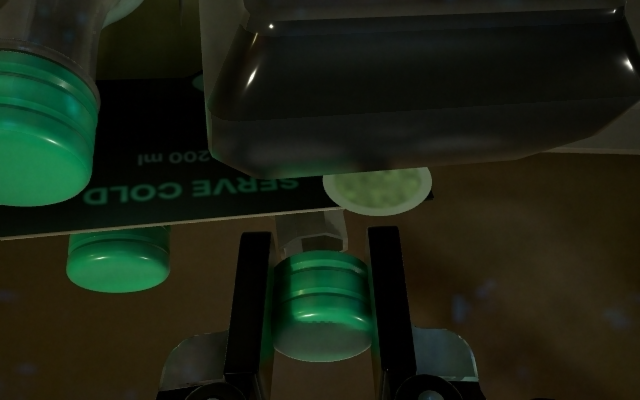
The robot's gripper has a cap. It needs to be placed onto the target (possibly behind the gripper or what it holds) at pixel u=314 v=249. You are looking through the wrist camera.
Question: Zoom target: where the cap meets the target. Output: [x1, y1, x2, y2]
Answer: [200, 190, 410, 400]
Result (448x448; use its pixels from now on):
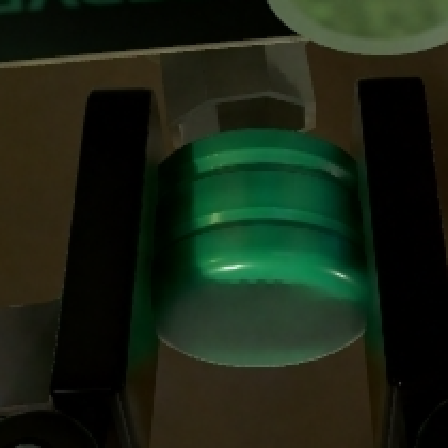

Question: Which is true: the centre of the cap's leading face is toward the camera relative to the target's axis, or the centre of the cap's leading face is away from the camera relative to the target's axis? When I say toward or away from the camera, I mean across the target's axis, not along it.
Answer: Toward

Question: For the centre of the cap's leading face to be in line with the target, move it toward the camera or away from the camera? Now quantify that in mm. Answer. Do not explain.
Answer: 9 mm away

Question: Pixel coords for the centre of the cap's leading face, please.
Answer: [258, 189]

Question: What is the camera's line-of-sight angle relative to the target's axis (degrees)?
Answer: 66.6

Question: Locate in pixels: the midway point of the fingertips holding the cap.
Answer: [257, 140]

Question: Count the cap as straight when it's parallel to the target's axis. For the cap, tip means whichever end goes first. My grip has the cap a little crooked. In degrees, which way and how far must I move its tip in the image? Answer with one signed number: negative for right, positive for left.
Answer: 6.2°

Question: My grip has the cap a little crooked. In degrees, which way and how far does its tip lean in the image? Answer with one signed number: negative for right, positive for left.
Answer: -6.2°

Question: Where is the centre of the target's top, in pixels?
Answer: [243, 126]

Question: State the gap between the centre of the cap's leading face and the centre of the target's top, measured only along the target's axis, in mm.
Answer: 12

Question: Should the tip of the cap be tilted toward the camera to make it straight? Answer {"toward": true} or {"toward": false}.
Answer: {"toward": true}

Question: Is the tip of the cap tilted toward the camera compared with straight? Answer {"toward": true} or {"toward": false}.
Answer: {"toward": false}

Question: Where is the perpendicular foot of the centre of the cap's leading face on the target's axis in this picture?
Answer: [256, 216]

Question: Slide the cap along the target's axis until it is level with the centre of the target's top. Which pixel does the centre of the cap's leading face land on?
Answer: [243, 95]

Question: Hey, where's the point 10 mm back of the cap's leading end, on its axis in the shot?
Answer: [259, 267]
